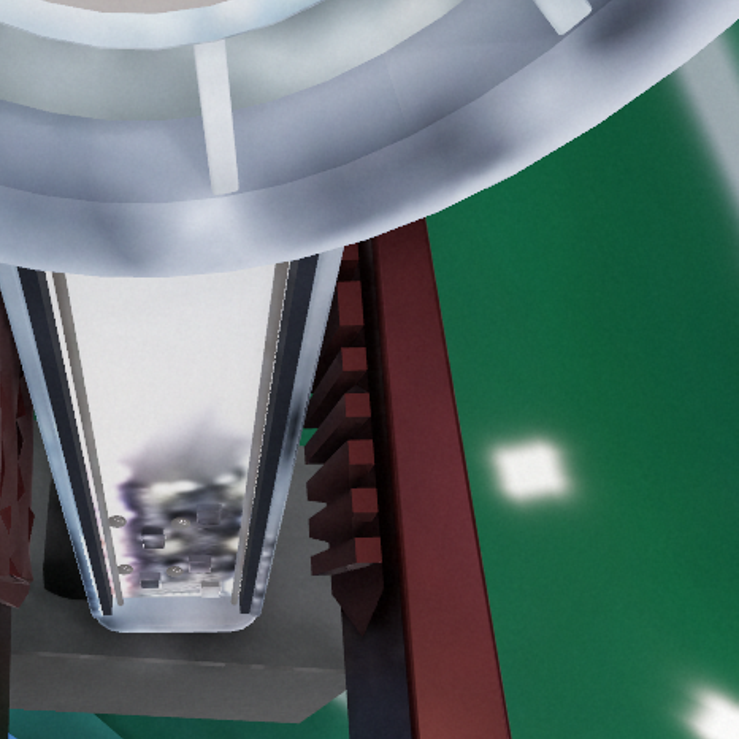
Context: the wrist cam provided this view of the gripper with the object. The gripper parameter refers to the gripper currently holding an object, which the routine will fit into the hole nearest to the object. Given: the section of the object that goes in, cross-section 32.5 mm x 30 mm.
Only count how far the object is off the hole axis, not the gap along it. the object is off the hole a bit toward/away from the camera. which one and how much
toward, 5.2 mm
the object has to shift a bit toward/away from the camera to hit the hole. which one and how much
away, 5.2 mm
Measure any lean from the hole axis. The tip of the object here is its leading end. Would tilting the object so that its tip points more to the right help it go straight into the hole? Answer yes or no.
no
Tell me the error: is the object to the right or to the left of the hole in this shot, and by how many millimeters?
To the right, 11.0 millimeters
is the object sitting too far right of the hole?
yes
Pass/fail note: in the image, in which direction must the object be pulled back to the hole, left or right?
Left
